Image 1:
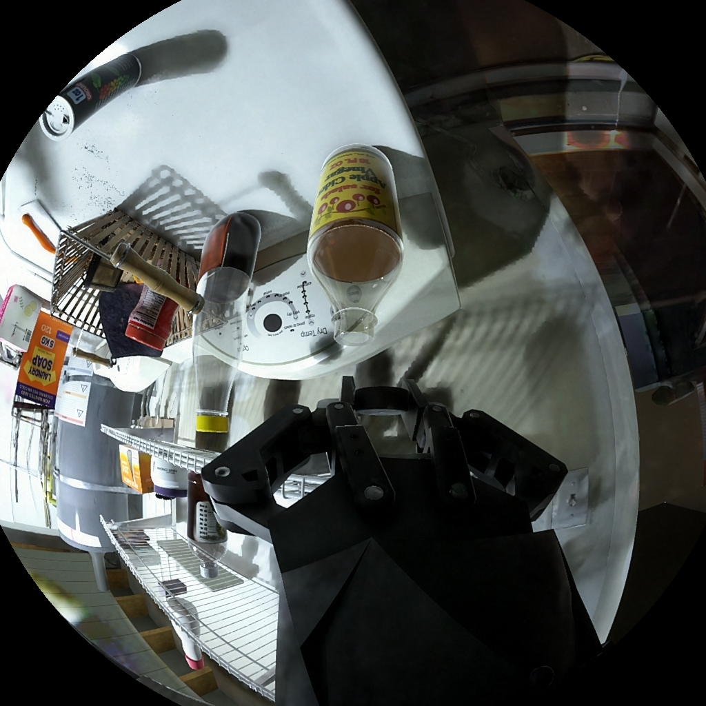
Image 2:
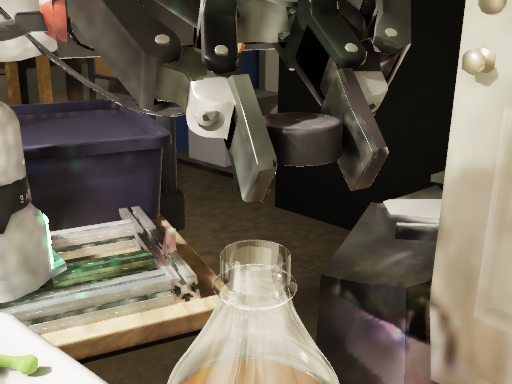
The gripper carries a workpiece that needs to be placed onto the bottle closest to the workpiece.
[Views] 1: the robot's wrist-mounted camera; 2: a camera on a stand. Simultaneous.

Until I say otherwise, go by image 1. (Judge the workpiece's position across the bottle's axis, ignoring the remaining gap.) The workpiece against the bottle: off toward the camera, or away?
toward the camera

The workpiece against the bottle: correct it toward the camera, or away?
away
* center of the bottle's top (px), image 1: (354, 339)
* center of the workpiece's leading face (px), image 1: (381, 391)
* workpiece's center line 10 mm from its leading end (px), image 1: (381, 409)
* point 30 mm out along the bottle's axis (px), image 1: (353, 388)
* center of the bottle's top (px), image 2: (255, 252)
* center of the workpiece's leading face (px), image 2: (297, 153)
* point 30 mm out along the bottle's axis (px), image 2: (257, 168)
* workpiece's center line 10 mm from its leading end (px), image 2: (297, 125)
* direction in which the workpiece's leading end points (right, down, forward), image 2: [0.00, 0.95, 0.32]
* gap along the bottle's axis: 32.7 mm
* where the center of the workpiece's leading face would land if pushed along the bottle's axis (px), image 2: (293, 242)
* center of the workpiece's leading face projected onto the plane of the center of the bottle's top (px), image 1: (380, 337)
